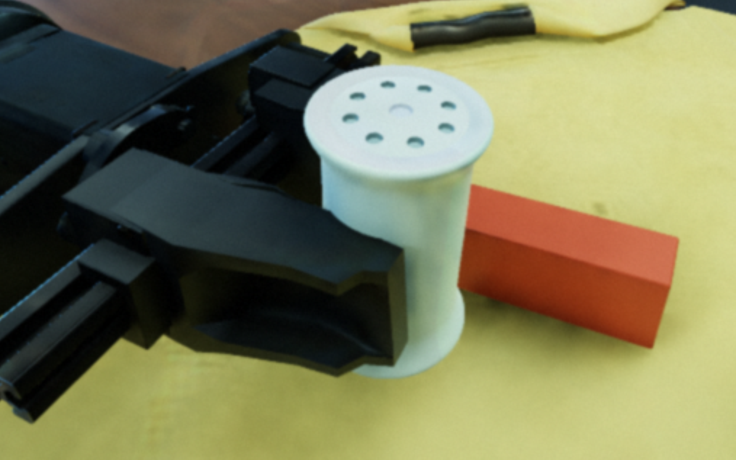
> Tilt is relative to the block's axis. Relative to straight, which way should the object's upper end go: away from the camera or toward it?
Its upper end should go toward the camera.
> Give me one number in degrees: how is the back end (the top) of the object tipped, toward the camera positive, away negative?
-6°
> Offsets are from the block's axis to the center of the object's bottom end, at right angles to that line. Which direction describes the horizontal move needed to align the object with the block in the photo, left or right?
Right
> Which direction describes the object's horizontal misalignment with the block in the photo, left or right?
Left
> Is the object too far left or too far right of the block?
left
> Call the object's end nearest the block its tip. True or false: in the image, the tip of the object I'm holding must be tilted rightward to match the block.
True
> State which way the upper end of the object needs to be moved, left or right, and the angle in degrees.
Left, 11 degrees
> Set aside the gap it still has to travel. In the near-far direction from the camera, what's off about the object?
It's too near the camera.
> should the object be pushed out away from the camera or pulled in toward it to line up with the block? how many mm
pushed out away from the camera, 24.4 mm
